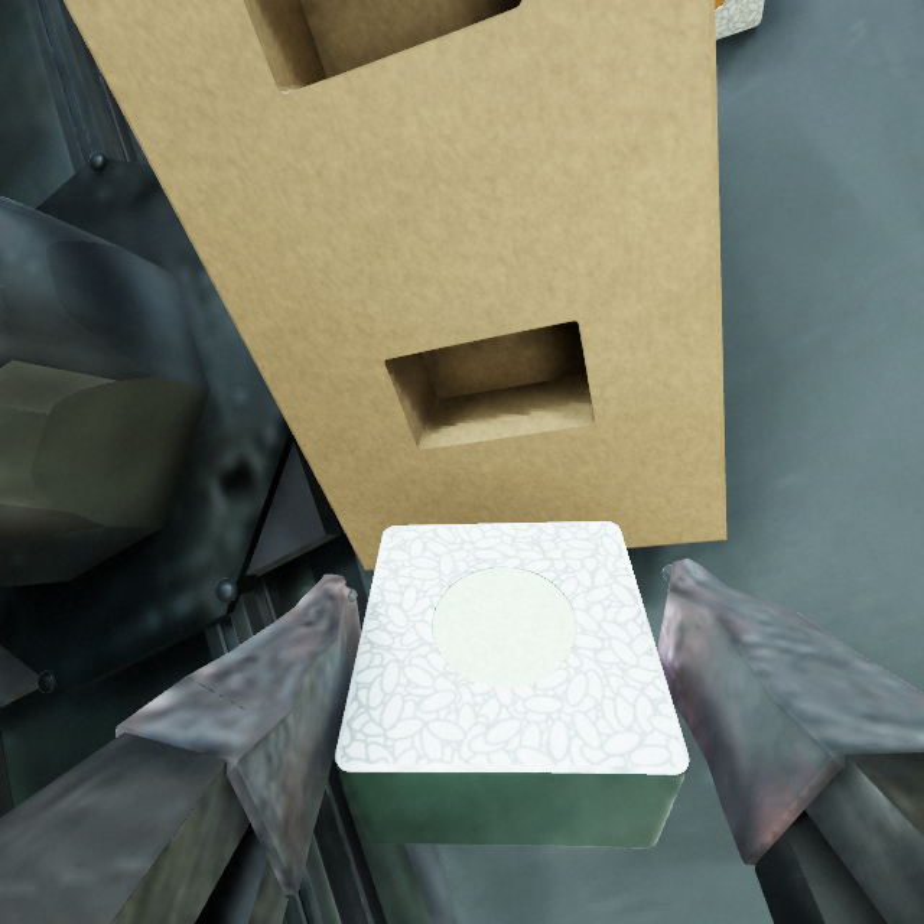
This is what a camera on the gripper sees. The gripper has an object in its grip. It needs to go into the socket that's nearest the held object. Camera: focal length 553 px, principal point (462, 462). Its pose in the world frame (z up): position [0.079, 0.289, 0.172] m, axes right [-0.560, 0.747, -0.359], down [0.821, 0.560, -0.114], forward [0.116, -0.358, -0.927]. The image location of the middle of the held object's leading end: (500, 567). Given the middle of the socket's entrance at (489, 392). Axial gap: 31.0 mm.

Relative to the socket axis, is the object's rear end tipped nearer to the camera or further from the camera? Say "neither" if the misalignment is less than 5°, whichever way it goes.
neither

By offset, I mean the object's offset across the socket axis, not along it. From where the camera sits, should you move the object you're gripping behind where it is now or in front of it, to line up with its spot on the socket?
In front

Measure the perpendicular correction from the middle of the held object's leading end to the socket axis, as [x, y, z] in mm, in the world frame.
[-8.5, -8.7, 11.5]

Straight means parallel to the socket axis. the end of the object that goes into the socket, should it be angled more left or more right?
right

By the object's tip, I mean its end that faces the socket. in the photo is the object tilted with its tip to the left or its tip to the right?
left

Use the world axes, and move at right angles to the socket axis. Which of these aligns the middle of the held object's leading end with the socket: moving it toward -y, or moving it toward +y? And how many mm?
-y, 8.7 mm

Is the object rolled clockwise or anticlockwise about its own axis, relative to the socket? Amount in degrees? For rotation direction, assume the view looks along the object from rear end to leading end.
clockwise, 13°
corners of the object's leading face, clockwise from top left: (384, 523), (618, 519), (604, 606), (400, 608)
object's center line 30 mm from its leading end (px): (506, 750)
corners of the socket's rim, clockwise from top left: (383, 359), (577, 319), (595, 424), (418, 450)
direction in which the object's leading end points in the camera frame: [0.03, -0.61, 0.79]
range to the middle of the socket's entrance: 11.0 cm
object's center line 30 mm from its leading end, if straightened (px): (476, 745)
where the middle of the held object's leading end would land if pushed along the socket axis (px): (515, 459)
